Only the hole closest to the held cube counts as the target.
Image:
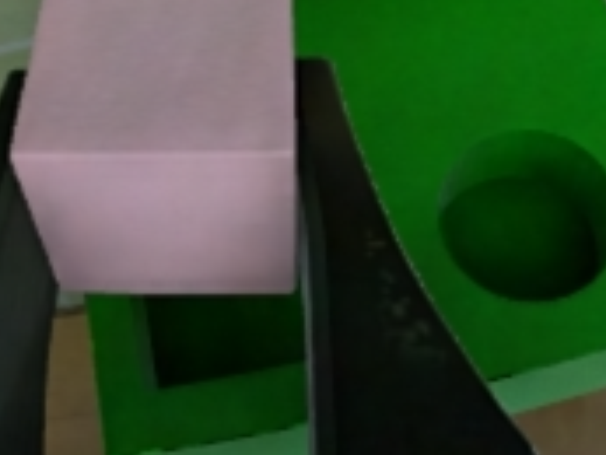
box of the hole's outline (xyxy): [118, 177, 343, 392]
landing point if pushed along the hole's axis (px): (207,271)
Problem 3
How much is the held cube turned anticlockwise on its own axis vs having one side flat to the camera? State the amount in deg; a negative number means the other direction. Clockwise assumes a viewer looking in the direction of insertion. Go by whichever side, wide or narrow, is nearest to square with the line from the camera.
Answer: -10.8
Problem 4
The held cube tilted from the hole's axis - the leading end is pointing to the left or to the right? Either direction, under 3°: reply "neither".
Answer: left
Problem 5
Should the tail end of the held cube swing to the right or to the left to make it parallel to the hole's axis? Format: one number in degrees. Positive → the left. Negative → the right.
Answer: 5.0
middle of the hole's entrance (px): (226,282)
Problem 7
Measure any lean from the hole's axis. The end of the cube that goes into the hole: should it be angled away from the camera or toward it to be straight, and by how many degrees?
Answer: Away from the camera, 8.1°
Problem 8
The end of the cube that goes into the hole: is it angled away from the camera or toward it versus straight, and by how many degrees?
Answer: Toward the camera, 8.1°
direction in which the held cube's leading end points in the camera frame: [0.11, 0.70, 0.71]
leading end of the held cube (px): (183,199)
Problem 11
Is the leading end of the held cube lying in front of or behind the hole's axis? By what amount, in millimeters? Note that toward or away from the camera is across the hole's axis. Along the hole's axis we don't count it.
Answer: 3.2 mm behind
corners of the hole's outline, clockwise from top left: (118,215), (302,177), (343,353), (143,392)
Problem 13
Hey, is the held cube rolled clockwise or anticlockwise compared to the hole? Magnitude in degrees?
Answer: 10.9° clockwise
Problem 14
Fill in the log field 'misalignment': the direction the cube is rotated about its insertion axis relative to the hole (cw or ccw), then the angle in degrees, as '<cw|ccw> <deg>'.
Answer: cw 10.9
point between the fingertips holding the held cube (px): (174,108)
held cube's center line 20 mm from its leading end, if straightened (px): (163,138)
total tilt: 9.5°
